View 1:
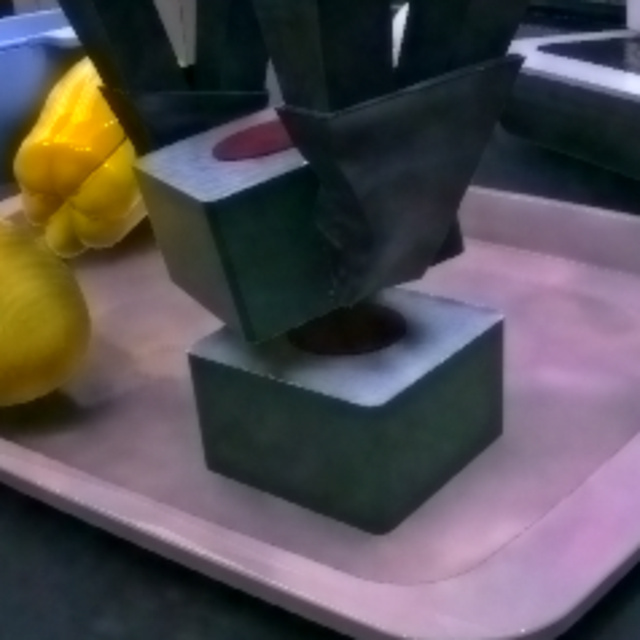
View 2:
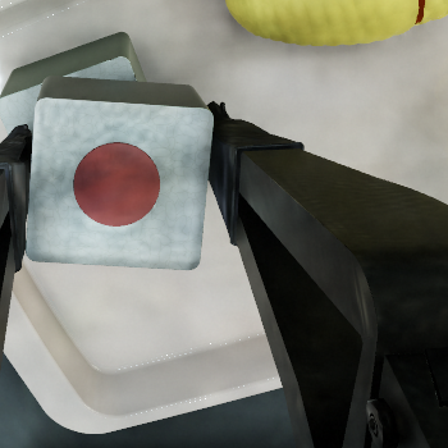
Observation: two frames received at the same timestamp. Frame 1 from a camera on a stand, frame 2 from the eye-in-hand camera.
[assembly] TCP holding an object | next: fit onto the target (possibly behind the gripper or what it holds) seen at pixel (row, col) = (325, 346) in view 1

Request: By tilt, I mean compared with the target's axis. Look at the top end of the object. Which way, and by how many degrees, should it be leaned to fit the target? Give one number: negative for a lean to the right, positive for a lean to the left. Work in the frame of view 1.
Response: -9°
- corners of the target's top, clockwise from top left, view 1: (177, 346), (325, 267), (511, 308), (375, 405)
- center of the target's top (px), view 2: (84, 139)
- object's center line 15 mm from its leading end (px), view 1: (284, 178)
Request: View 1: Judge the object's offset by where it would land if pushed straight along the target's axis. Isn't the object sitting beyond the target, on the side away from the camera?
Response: Yes
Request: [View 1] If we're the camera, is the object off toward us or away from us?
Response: away from us
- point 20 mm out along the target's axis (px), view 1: (336, 201)
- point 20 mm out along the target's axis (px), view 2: (78, 180)
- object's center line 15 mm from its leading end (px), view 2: (117, 173)
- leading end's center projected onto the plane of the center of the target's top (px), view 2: (115, 136)
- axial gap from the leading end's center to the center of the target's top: 7.7 mm
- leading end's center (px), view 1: (309, 266)
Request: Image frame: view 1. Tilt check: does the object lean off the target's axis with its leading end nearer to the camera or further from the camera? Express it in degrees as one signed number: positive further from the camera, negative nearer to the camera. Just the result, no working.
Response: 1
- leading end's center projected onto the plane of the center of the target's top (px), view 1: (314, 311)
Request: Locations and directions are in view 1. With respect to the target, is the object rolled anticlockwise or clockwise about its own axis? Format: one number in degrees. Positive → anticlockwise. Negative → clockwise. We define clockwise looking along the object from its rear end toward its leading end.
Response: -25
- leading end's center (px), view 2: (114, 150)
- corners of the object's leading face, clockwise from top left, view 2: (43, 74), (196, 84), (183, 224), (33, 215)
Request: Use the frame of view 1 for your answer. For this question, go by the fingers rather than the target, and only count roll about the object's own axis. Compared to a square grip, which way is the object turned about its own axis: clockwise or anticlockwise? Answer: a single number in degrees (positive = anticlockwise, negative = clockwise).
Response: -7
